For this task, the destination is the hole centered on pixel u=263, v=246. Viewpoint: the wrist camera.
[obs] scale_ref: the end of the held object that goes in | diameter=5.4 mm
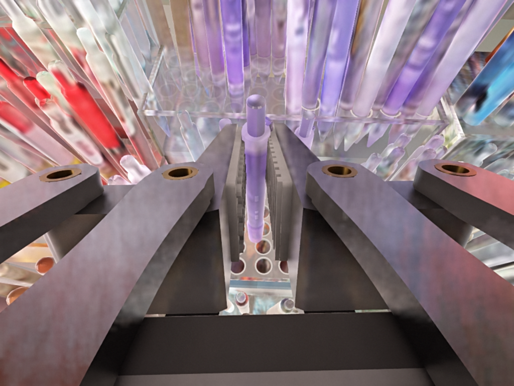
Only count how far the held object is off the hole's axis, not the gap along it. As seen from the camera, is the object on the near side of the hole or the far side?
far
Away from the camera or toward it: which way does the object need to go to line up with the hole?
toward
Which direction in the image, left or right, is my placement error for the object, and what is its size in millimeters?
Left, 6.4 mm
